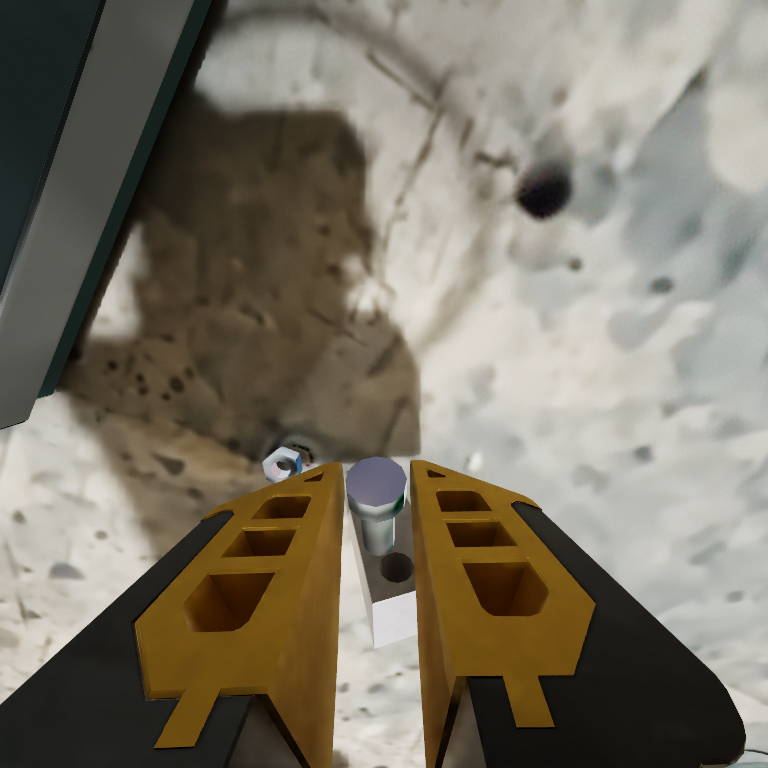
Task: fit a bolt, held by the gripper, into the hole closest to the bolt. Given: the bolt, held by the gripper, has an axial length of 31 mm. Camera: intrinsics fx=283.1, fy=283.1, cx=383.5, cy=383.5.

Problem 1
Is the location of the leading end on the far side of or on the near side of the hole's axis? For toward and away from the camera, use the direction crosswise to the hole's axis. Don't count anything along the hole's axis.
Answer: near side
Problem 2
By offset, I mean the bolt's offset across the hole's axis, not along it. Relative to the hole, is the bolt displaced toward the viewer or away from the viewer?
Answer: Toward the viewer
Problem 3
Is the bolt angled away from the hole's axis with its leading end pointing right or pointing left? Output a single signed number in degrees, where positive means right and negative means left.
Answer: 0
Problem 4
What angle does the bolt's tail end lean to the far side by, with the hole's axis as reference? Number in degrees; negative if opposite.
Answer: -16
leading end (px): x=378, y=539
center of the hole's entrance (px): x=396, y=566
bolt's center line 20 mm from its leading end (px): x=377, y=503
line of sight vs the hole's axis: 42°
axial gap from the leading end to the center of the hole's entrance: 14.0 mm
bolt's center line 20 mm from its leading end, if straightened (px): x=377, y=489
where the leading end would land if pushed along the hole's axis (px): x=379, y=571
